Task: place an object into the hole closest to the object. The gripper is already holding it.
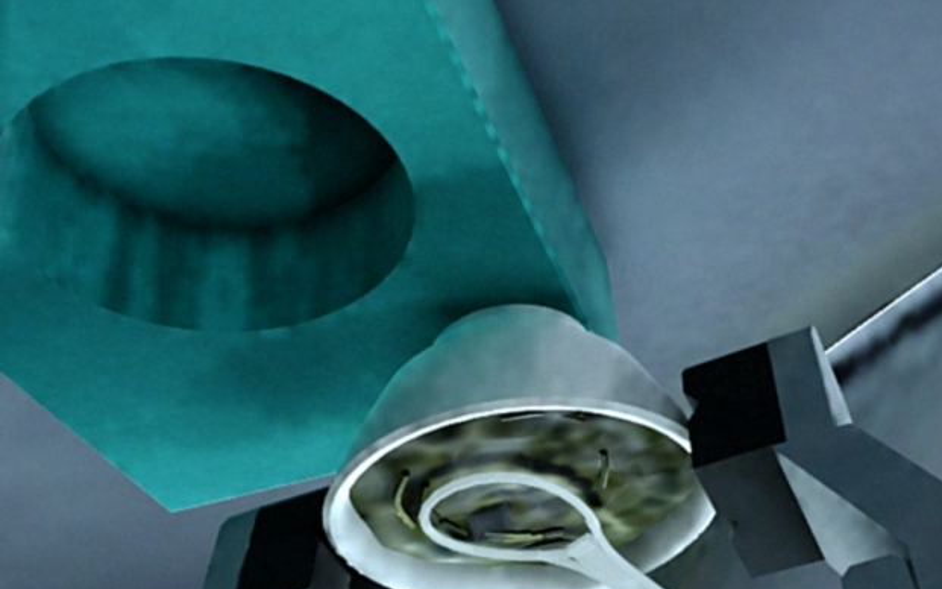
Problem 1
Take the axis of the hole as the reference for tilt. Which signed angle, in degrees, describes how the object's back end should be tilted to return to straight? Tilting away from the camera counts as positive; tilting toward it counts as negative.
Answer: +2°
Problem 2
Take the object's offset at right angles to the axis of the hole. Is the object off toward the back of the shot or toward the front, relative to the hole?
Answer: Toward the back
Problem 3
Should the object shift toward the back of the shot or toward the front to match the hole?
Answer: Toward the front
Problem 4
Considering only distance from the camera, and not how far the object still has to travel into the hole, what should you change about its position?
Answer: Move it closer to the camera
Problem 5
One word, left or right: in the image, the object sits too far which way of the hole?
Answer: right
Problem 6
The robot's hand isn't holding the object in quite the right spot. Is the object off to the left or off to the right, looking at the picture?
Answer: It's off to the right.
